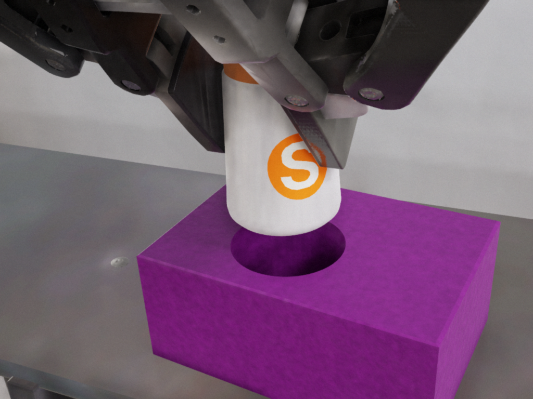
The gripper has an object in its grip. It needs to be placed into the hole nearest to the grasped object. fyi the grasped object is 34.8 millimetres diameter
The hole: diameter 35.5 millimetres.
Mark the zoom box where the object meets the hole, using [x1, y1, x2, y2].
[150, 60, 390, 300]
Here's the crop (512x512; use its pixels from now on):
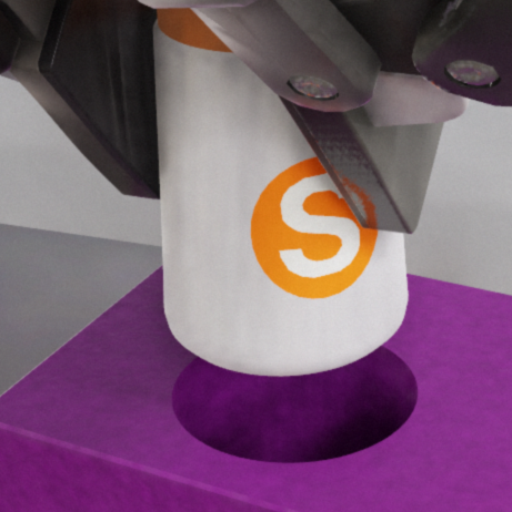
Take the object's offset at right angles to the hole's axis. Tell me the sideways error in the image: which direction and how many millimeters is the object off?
Left, 0.6 mm
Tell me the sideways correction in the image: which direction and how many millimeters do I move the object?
Right, 0.6 mm
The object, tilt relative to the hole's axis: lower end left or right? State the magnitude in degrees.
0 deg
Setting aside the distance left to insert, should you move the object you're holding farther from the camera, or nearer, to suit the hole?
Nearer
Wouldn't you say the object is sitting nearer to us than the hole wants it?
No
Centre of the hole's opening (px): [294, 390]
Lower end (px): [286, 319]
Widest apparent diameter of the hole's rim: 246 px
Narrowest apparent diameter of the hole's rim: 134 px
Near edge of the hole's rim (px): [297, 462]
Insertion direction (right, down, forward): [0.05, 0.87, 0.49]
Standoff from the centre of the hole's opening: 9.3 mm
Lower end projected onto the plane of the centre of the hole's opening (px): [289, 373]
